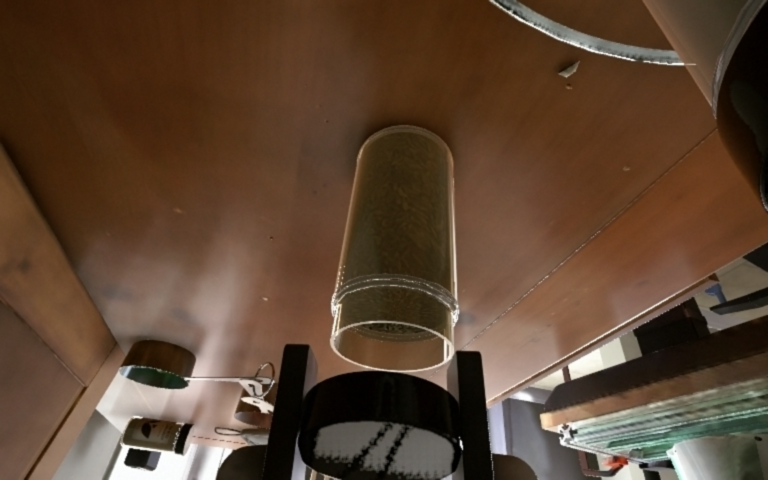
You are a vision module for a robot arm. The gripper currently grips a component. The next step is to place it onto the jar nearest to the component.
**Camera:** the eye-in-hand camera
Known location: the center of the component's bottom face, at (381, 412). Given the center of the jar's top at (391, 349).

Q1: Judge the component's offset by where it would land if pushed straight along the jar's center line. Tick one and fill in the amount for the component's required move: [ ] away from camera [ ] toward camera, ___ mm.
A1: Away from camera, 1.8 mm

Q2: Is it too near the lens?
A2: Yes

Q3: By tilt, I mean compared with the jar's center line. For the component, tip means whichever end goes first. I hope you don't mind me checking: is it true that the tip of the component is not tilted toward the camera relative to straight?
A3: Yes

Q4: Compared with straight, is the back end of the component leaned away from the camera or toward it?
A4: Toward the camera

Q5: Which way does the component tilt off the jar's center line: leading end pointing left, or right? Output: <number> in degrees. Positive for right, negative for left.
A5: -1

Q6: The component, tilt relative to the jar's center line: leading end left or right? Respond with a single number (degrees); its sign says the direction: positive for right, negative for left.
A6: -1
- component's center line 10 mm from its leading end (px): (379, 448)
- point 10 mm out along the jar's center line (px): (389, 380)
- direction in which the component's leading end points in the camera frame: [0.05, -0.66, 0.75]
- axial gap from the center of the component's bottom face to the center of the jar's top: 19.8 mm
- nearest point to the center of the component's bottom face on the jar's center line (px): (386, 414)
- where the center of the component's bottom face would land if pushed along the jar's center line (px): (386, 346)
